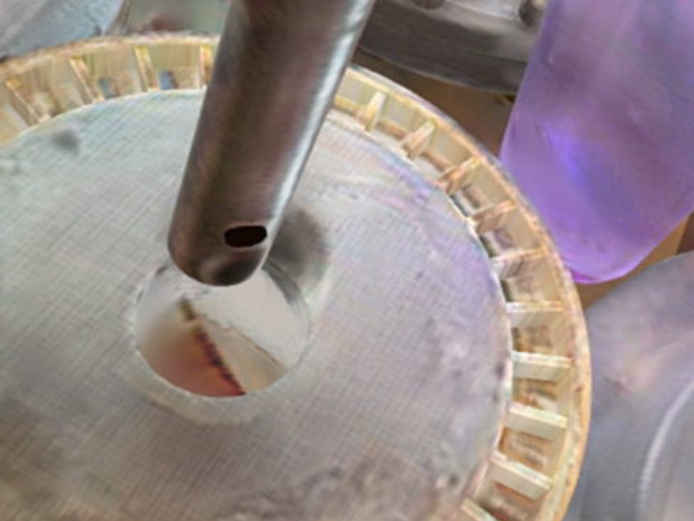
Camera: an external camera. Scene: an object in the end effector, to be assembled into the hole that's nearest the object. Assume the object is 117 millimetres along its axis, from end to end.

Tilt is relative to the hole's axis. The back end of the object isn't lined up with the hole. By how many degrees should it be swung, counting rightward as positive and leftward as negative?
-7°

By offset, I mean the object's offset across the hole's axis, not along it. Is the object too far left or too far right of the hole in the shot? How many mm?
Left, 2.0 mm

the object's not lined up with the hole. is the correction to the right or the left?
to the right
